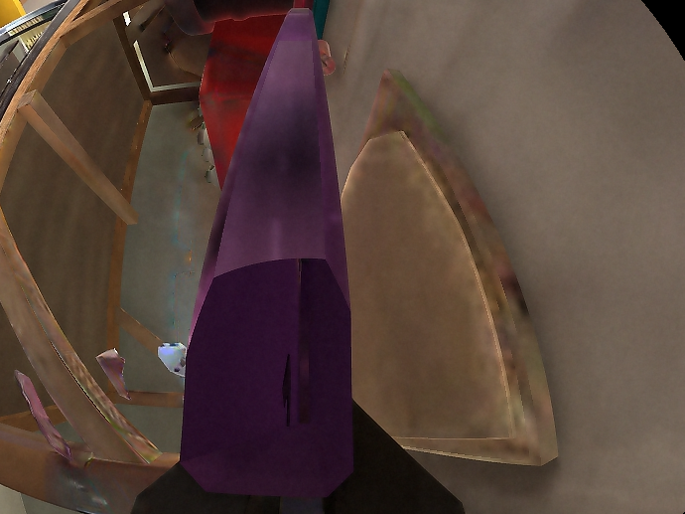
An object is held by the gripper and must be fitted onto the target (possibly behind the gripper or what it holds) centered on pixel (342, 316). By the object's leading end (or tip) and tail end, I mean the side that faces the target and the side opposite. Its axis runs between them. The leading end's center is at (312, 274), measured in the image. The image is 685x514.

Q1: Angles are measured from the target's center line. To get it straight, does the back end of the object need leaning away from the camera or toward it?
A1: Toward the camera
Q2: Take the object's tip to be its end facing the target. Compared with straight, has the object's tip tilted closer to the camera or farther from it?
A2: Closer to the camera.
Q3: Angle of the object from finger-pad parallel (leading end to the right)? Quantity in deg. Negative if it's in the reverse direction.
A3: +90
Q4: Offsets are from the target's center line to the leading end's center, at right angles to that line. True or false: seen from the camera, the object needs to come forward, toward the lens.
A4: False
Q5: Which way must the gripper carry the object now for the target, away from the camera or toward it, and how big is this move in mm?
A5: Away from the camera, 21.9 mm.
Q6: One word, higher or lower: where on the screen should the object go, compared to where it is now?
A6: lower
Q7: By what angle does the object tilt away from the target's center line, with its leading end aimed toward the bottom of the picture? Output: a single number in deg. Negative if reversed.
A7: +2
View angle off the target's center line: 76°
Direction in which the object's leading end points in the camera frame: [1.00, 0.00, -0.01]
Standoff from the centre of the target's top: 19.4 mm
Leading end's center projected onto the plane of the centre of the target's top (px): (352, 274)
